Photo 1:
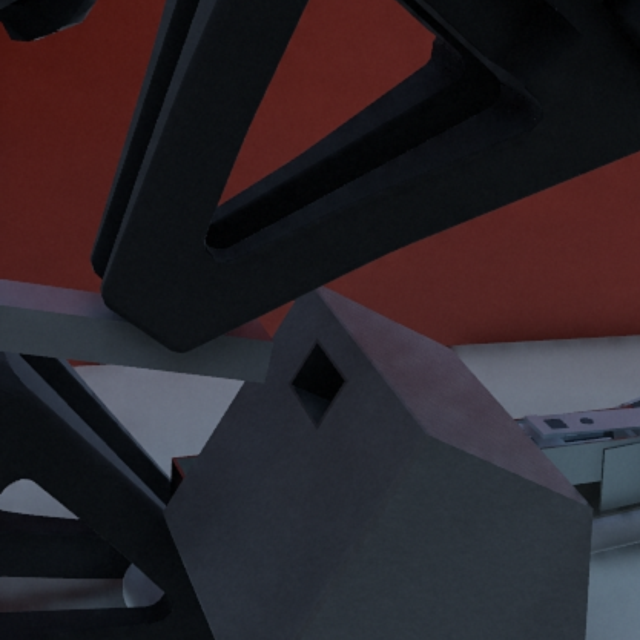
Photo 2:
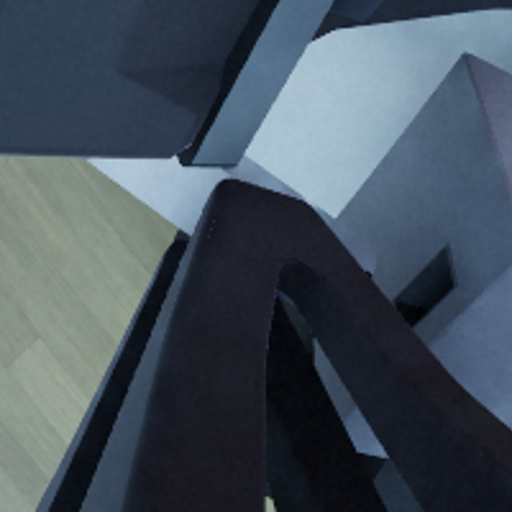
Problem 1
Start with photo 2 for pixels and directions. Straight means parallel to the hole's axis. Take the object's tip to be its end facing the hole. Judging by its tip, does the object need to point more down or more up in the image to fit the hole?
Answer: up
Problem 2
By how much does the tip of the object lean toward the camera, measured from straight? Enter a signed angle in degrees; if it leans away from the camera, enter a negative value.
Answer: 10°
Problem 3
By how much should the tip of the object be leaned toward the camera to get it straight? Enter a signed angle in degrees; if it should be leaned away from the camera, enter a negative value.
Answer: -10°
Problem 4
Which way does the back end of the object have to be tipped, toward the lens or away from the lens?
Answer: Toward the lens
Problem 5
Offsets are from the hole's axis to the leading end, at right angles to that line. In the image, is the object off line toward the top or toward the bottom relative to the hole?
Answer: Toward the bottom
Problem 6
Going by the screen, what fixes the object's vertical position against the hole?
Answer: Bring it higher
